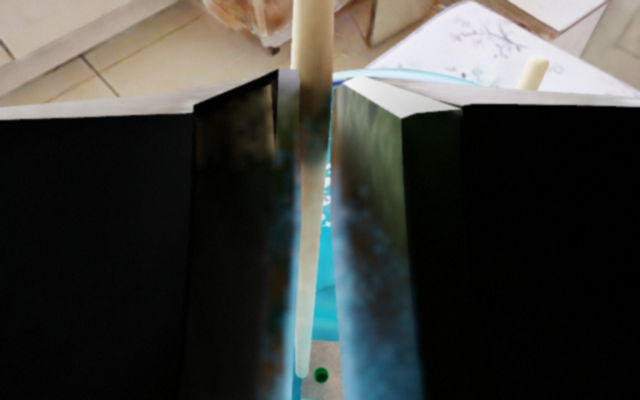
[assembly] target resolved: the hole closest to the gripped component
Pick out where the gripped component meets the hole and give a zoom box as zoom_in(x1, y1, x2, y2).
zoom_in(260, 300, 360, 400)
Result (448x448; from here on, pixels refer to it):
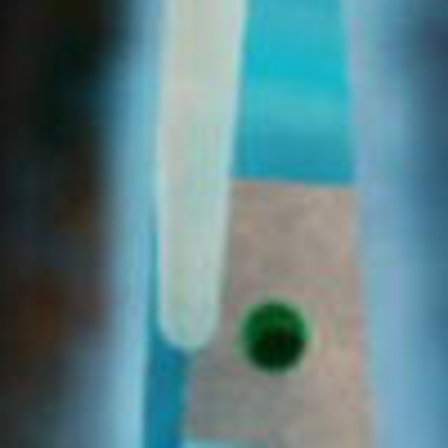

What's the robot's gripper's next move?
Tilt the gripped component's upper end 4 deg to the left, pivoting on its lower end. Move the gripped component 8 mm to the right and 4 mm toward the top of the picture. Then push it straight in.

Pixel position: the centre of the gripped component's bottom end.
(188, 322)

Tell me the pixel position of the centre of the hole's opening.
(274, 336)

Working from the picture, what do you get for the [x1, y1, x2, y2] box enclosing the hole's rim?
[243, 304, 305, 369]

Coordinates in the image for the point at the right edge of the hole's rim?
(305, 336)

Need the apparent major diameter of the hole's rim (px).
66 px

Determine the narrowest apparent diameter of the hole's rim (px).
62 px

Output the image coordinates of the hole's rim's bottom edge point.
(274, 369)

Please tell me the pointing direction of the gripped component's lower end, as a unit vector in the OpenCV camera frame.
[-0.04, 0.52, 0.85]

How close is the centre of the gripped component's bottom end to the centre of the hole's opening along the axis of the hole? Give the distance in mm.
Can't tell exactly from nearly end-on: roughly 11 to 37 mm. A look from the side would settle it.

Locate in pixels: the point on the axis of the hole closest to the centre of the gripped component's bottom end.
(265, 283)

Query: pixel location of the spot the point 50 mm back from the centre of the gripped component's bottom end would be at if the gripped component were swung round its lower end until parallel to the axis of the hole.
(145, 202)

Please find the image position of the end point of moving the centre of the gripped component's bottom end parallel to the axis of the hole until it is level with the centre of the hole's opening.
(205, 372)
